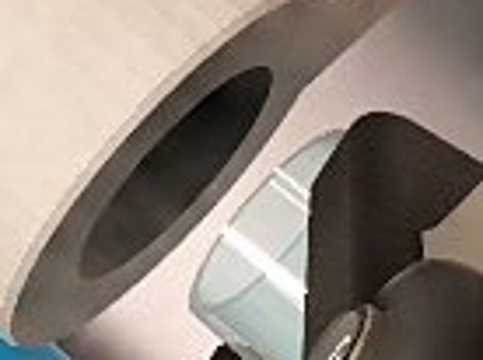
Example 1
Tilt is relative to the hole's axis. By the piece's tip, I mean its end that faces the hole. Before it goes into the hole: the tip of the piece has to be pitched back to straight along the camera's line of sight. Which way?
Toward the lens
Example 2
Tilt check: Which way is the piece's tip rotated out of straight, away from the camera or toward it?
The tip is rotated 5° away from the camera.
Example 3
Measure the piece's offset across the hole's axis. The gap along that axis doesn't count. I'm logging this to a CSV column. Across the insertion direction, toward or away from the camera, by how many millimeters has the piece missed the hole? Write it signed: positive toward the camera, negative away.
-11
